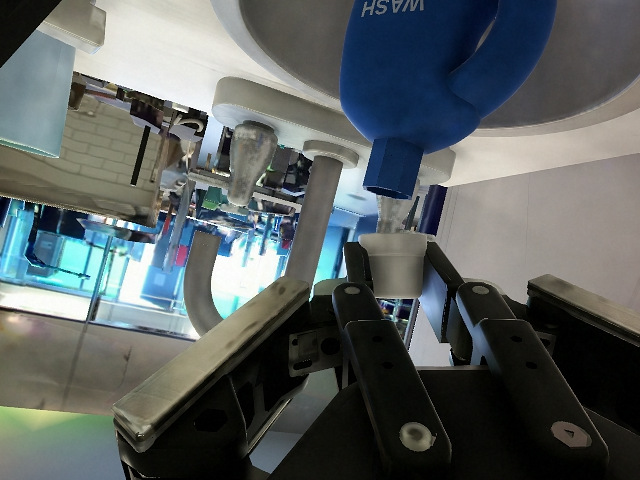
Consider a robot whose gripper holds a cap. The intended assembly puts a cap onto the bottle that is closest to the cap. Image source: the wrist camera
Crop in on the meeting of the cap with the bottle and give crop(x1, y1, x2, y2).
crop(320, 140, 510, 330)
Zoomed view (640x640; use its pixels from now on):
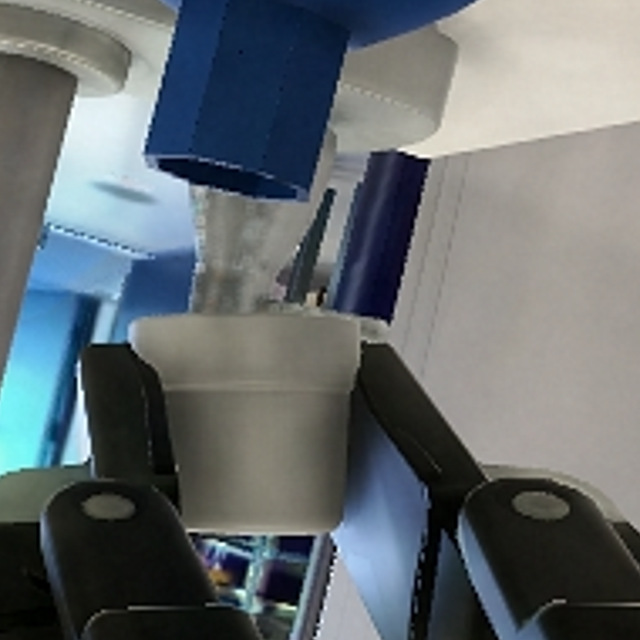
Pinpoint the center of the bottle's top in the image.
(226, 180)
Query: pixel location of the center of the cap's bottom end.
(243, 321)
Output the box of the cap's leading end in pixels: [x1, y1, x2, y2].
[129, 311, 360, 330]
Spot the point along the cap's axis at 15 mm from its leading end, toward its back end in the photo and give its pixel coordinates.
(243, 456)
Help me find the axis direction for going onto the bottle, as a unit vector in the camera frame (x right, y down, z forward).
[0.24, -0.97, 0.04]
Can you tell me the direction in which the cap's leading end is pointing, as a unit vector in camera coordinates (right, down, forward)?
[0.01, -1.00, 0.07]
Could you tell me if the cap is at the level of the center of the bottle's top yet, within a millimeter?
No
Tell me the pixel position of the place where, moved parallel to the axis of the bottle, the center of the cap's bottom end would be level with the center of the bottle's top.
(275, 190)
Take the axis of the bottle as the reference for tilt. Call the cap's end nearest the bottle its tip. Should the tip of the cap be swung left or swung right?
It should be swung right.
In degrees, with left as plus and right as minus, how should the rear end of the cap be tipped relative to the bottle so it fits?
+13°
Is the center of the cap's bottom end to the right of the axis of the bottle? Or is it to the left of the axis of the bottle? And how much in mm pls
5.6 mm right
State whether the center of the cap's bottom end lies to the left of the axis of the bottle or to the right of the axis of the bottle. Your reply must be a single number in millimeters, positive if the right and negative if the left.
5.6
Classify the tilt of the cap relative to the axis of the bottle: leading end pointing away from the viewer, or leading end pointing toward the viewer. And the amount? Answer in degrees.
0°
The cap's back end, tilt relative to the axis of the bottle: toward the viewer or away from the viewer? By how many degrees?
0°
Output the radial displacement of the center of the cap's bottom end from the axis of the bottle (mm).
5.6
